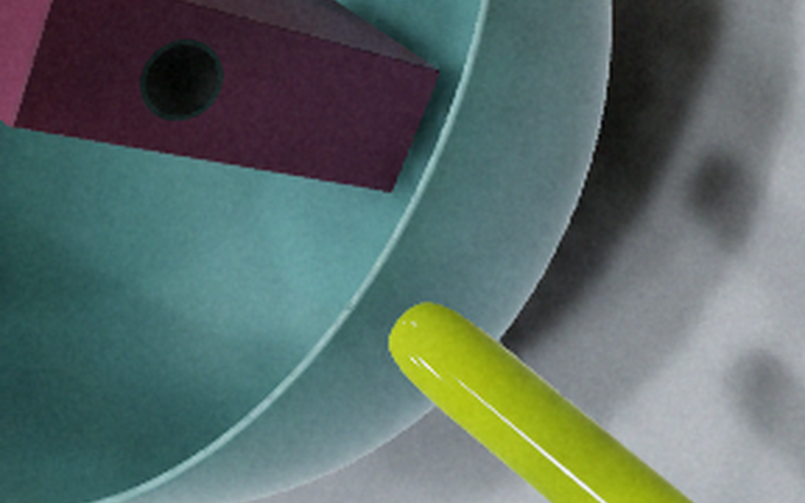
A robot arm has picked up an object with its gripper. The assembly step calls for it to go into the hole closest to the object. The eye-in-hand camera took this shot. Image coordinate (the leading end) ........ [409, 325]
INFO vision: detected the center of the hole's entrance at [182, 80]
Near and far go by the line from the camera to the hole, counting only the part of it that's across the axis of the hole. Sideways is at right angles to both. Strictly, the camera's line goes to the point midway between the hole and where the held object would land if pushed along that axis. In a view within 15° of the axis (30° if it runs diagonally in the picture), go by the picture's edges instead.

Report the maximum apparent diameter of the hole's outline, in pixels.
76 px

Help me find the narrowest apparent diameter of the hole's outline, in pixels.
67 px

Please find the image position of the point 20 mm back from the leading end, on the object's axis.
[514, 411]

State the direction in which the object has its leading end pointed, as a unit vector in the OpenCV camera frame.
[-0.76, -0.58, 0.30]

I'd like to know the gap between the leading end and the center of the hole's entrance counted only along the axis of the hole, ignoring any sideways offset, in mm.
84.7 mm

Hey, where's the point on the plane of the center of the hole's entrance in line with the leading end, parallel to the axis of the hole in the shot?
[127, 81]

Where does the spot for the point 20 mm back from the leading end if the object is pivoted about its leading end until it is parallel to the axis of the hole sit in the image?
[496, 400]

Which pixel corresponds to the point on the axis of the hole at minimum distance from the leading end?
[466, 315]

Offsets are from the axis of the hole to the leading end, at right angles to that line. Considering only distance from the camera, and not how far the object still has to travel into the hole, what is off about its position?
It is too close to the camera

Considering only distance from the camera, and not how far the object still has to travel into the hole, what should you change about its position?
Move it farther from the camera

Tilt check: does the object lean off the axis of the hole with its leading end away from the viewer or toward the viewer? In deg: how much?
Toward, 15 deg

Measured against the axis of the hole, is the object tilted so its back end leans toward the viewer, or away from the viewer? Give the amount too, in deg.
Away, 15 deg

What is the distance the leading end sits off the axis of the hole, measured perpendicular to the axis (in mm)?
9.7 mm
